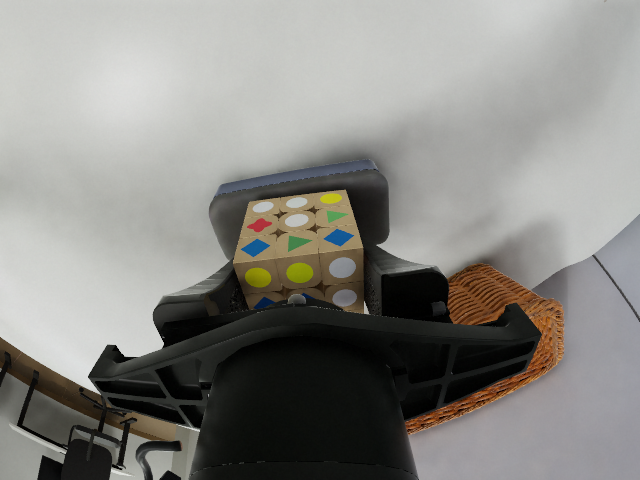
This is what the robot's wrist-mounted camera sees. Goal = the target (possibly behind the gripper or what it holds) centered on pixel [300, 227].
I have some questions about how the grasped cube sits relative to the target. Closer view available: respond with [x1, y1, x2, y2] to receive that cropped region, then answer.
[110, 20, 470, 380]
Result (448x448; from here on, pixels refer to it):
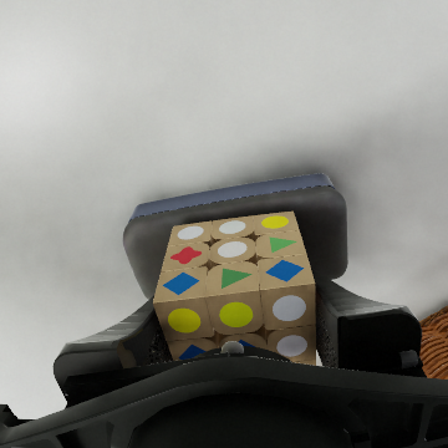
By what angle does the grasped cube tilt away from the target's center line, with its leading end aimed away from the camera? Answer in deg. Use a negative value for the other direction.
5
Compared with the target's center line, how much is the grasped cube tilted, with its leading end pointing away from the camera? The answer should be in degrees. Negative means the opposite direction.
5
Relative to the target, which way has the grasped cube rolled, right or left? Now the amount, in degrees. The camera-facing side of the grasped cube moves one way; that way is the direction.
Right, 3°
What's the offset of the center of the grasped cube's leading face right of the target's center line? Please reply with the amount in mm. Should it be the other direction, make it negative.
1.3
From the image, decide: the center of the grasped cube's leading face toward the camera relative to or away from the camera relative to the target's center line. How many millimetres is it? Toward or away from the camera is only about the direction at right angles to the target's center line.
Away, 2.1 mm
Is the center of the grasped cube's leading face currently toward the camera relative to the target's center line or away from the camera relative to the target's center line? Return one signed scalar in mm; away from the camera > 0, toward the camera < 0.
2.1
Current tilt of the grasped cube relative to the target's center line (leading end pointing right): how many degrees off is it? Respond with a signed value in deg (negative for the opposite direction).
1
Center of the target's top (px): (237, 258)
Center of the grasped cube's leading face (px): (240, 268)
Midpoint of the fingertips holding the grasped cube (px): (242, 301)
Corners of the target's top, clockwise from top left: (117, 236), (344, 196), (346, 278), (151, 309)
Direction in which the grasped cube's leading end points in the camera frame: [-0.05, -0.57, 0.82]
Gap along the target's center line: 5.6 mm
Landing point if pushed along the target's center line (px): (240, 261)
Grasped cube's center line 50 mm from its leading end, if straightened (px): (244, 347)
